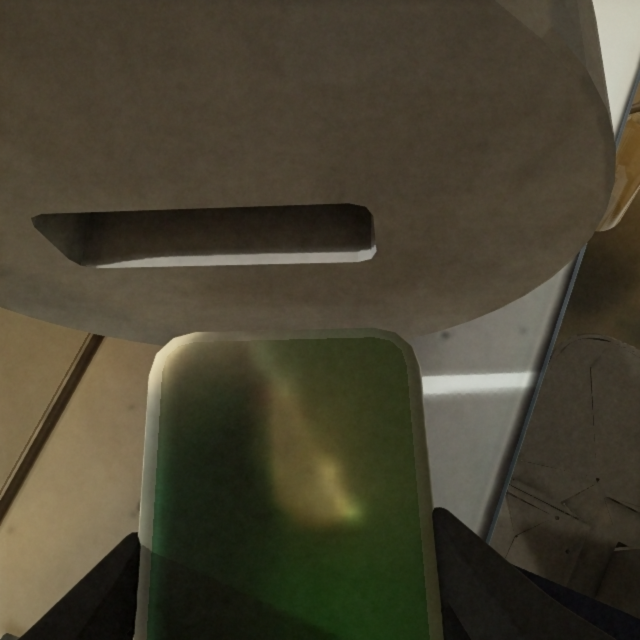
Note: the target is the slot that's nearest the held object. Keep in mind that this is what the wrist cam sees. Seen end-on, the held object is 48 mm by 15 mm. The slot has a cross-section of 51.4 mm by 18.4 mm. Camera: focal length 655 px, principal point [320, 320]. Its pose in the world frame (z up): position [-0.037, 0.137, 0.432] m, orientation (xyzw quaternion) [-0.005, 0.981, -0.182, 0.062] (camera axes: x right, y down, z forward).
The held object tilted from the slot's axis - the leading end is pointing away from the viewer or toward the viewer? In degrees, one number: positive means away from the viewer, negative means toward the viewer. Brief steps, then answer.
If it were straight, the held object would be seen about 71° from end-on
It's seen about 70° from end-on
Its back end leans 71 - 70 = 1° toward the viewer, so its leading end points away from the viewer
Answer: 1
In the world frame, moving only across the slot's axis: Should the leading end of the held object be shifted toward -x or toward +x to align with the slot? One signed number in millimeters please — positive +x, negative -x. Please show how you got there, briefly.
Move to the right ≈ -14.3 mm, along [-0.97, 0.00, -0.25]
Move away from the viewer ≈ -23.8 mm, along [0.25, 0.00, -0.97]
x: -14.3 × -0.97 + -23.8 × 0.25 = 7.9 mm
Answer: 7.9
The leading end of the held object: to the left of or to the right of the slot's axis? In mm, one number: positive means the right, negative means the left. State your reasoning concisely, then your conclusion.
Leading end at [285, 338], slot at [208, 239]
Gap along the axis ≈ 7.0 mm
Pushed straight in, it lands at [287, 303]
Its miss has a component of 82.9 px to the right
Scale that way ≈ 5.82 px/mm
Offset = 82.9 / 5.82 = 14.2 mm
Answer: 14.2
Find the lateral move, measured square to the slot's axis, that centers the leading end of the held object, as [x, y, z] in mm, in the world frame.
[8.0, 0.0, 26.6]
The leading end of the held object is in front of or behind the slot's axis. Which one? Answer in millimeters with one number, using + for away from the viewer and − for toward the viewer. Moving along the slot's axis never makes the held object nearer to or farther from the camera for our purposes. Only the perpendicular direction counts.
23.8
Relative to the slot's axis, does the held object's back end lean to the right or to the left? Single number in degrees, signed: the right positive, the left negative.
4
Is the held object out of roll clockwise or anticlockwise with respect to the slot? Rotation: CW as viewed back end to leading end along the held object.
Clockwise
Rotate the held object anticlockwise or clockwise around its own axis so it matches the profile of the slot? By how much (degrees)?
Anticlockwise, 7°
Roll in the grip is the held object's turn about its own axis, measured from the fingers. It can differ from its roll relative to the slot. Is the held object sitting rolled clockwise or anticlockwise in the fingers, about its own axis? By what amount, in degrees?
Anticlockwise, 1°
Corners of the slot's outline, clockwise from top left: [20, 214], [372, 202], [377, 261], [78, 268]
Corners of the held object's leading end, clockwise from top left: [168, 328], [399, 322], [390, 347], [183, 352]
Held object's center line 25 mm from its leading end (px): [287, 473]
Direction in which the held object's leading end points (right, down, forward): [-0.03, -0.93, 0.37]
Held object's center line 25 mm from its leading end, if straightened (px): [278, 474]
